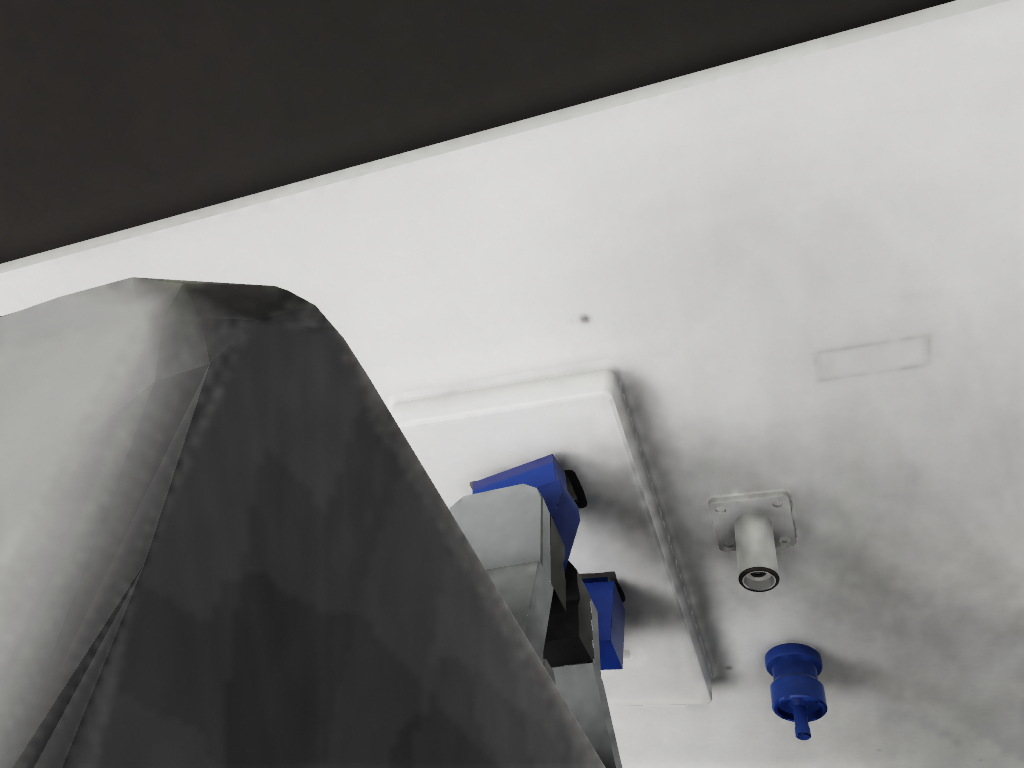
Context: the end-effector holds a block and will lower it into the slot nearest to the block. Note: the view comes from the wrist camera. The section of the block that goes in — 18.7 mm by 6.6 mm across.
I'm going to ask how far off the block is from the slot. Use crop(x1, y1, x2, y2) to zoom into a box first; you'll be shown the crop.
crop(420, 390, 610, 580)
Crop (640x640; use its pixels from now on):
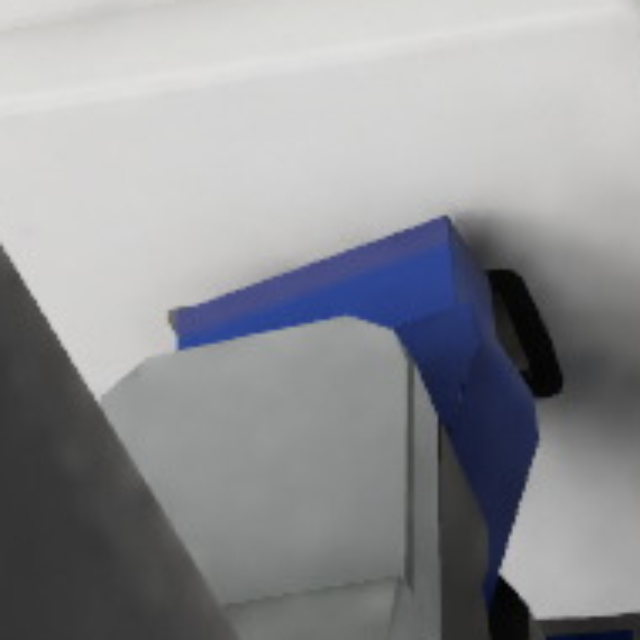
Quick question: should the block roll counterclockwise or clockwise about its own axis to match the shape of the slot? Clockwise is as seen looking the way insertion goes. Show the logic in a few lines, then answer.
Across its leading end, its midline runs from (199, 343) to (468, 247)
Matched to the slot, that would run from (192, 332) to (475, 259)
So it's rolled about 7° counterclockwise
Answer: clockwise
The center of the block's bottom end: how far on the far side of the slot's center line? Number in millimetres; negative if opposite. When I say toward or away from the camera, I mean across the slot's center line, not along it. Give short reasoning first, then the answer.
Leading end at (332, 295), slot at (368, 352)
Gap along the axis ≈ 3.0 mm
Pushed straight in, it lands at (339, 261)
Its miss has a component of 84.1 px closer to the camera
Scale that way ≈ 10.48 px/mm
Offset = 84.1 / 10.48 = 8.0 mm
Answer: -8.0
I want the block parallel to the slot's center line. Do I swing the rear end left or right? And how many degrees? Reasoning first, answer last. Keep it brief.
Leading end at (332, 295)
10 mm back along its center line: (339, 419)
If it were straight, that would be at (308, 418)
The difference has a component of 31.0 px right
At about 16.73 px/mm, that's 31.0 / 16.73 = 1.9 mm
Its rear end leans asin(1.9 / 10) = 11° that way, so its leading end points left
Answer: left, 11°
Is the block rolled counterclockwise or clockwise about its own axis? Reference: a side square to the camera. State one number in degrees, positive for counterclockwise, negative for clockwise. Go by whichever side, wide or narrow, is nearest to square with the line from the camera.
+23
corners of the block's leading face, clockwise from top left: (175, 311), (447, 214), (489, 279), (223, 373)
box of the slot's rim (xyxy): [201, 289, 535, 410]
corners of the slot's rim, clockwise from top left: (201, 325), (499, 289), (535, 379), (244, 410)
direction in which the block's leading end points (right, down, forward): [-0.04, -0.65, 0.76]
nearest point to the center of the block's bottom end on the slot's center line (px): (362, 387)
